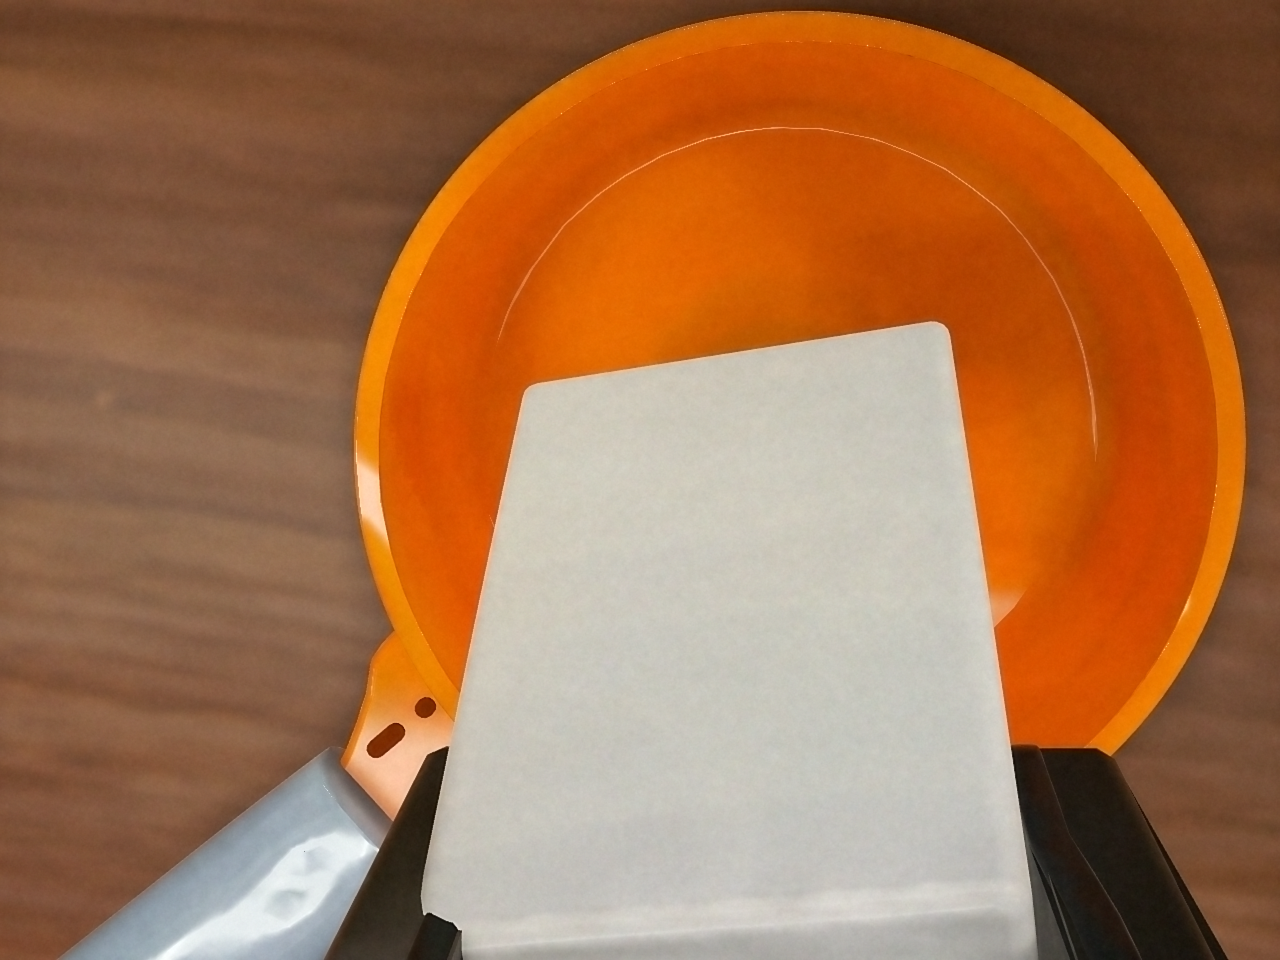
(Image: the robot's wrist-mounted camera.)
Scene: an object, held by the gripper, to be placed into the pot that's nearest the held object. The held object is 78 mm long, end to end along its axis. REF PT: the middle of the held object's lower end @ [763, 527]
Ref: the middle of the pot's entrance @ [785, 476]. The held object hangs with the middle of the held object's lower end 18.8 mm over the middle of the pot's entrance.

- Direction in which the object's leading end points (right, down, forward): [0.09, -0.49, 0.86]

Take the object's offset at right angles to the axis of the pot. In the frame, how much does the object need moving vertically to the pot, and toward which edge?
1 mm, toward the top edge

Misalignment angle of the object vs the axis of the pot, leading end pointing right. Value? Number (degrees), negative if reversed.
-0.7
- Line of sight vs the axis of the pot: 11.6°
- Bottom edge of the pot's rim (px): [776, 857]
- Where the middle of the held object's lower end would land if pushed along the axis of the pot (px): [765, 483]
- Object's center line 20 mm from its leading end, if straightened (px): [760, 593]
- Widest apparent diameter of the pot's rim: 835 px
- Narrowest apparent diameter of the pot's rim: 811 px

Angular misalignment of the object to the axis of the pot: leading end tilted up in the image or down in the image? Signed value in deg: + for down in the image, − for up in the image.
-17.9

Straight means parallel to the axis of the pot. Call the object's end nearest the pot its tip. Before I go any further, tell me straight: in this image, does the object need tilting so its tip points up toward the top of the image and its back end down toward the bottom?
No
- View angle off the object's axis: 31.7°
